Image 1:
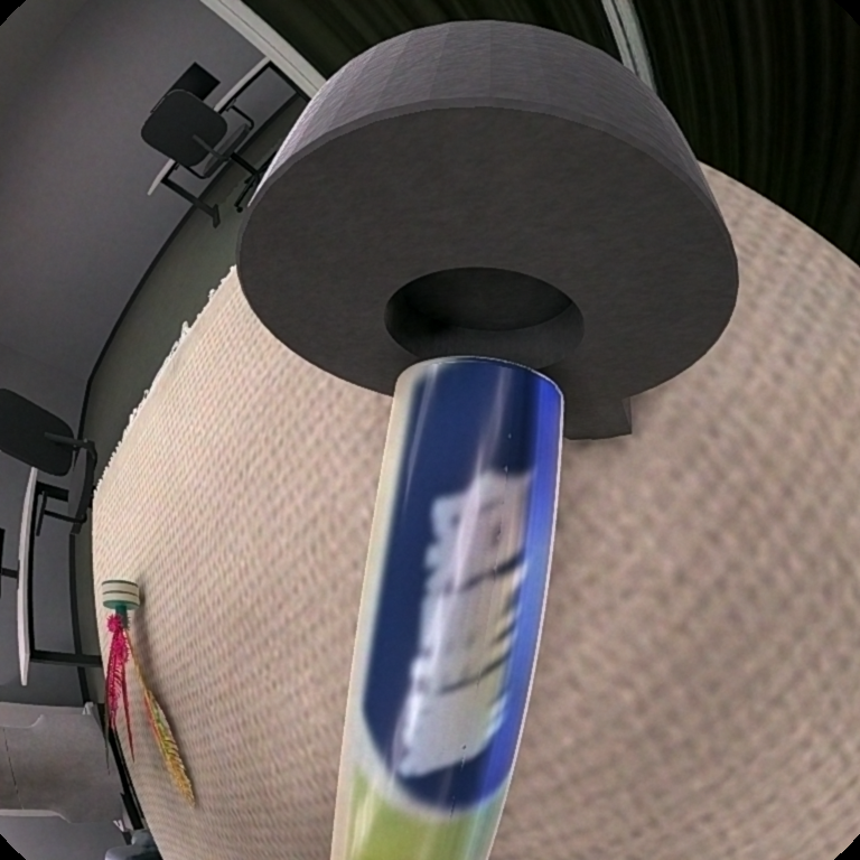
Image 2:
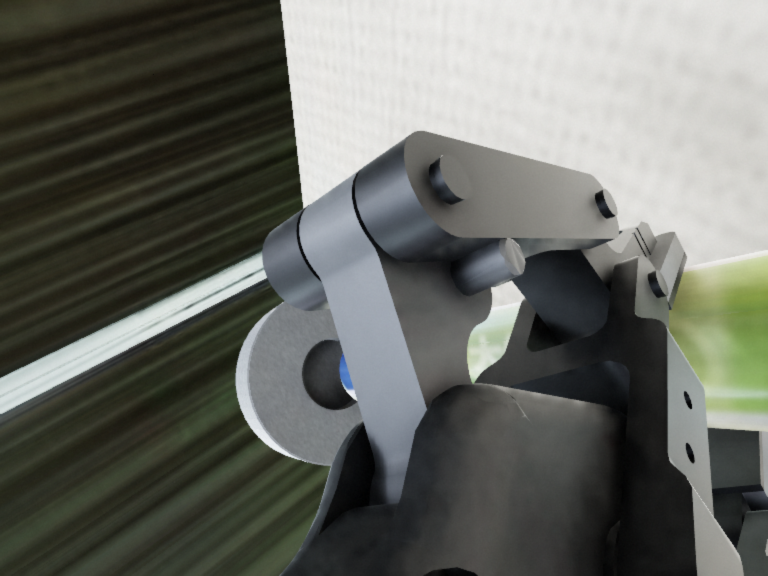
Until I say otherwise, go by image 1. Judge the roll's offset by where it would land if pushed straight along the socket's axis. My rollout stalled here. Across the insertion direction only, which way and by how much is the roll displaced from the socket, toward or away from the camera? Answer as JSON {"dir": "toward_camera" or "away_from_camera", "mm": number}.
{"dir": "away_from_camera", "mm": 18}
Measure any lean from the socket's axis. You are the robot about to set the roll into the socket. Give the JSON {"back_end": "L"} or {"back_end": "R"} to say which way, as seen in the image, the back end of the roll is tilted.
{"back_end": "L"}
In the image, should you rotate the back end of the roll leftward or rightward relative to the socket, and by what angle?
Rightward, 2°
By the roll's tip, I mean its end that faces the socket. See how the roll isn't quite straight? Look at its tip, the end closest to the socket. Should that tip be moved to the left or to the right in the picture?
Left
